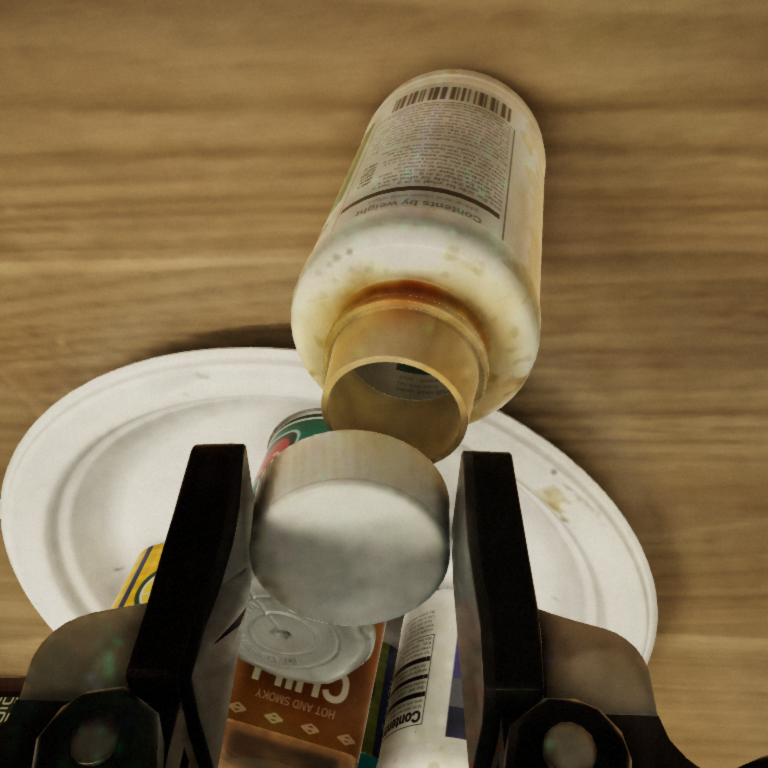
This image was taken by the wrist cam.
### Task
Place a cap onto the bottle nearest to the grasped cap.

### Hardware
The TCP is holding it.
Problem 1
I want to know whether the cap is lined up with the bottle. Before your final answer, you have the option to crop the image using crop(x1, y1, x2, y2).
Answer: crop(160, 270, 500, 610)
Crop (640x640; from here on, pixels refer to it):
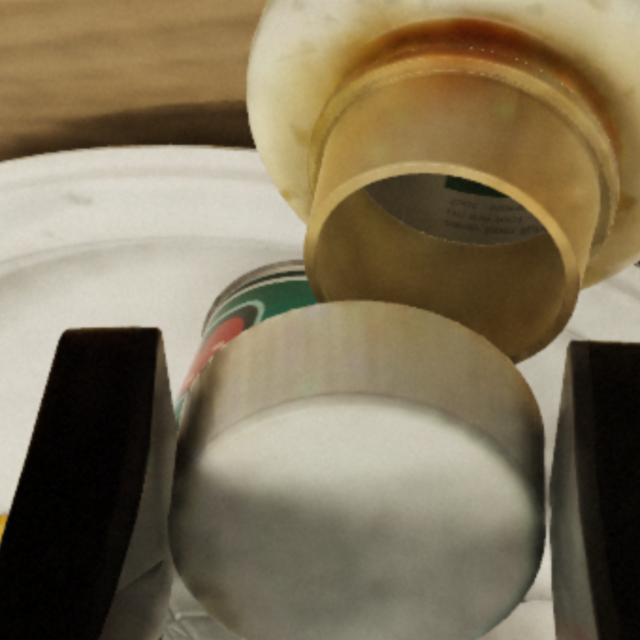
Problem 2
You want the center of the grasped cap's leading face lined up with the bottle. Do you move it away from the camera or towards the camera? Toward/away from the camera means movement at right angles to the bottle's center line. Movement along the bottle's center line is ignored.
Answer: Towards
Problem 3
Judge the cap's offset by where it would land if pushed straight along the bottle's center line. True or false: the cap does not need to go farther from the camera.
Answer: True
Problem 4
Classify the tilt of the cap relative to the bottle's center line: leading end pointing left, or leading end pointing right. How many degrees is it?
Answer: Left, 8°
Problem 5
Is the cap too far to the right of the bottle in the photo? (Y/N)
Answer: N
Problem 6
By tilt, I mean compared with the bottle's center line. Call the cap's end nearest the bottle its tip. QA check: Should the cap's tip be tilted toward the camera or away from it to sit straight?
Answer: The tip should be tilted 8° toward the camera.
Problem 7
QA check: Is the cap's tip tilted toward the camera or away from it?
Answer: The tip is tilted 8° away from the camera.
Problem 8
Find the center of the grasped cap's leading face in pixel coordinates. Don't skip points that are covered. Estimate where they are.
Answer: [362, 441]
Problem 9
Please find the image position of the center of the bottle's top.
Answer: [439, 275]
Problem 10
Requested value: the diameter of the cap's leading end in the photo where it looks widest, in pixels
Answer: 364 px
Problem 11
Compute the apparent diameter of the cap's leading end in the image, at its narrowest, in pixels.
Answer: 276 px
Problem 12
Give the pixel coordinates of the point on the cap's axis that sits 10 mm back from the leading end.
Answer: [357, 534]
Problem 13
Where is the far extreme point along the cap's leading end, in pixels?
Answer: [333, 570]
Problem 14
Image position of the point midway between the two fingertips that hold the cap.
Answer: [364, 409]
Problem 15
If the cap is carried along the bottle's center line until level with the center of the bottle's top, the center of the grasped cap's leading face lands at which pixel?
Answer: [390, 334]
